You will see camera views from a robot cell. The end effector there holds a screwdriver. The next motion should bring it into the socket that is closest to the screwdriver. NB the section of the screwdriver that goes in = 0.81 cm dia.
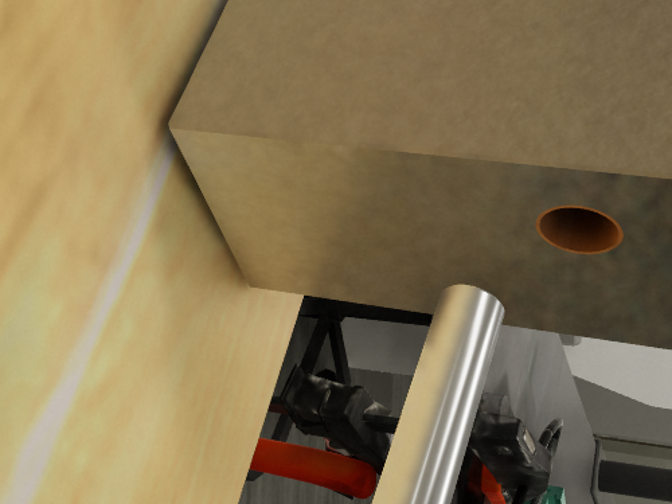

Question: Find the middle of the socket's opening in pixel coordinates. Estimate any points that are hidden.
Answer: (578, 230)
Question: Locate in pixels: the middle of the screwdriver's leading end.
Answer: (473, 300)
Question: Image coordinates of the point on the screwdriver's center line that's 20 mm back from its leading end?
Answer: (426, 455)
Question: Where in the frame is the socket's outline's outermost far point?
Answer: (573, 251)
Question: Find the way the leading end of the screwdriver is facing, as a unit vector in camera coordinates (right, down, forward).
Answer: [0.32, -0.76, 0.56]
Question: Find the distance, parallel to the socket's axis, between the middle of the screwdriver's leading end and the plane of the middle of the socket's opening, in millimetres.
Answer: 14.5 mm
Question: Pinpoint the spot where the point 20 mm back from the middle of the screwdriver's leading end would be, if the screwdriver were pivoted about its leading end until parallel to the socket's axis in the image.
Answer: (437, 458)
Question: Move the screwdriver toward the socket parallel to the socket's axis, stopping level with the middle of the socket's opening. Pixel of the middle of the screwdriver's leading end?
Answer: (496, 202)
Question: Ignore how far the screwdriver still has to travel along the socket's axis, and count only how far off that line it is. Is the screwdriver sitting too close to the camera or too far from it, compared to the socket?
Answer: Too close
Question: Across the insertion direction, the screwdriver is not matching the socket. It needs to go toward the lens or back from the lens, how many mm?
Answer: Back from the lens, 2.3 mm.
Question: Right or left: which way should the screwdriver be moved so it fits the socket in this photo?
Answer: right
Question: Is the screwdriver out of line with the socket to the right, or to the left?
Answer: left
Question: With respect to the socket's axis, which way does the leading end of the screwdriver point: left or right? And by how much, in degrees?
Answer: Right, 4°
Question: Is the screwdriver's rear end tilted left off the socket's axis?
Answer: Yes
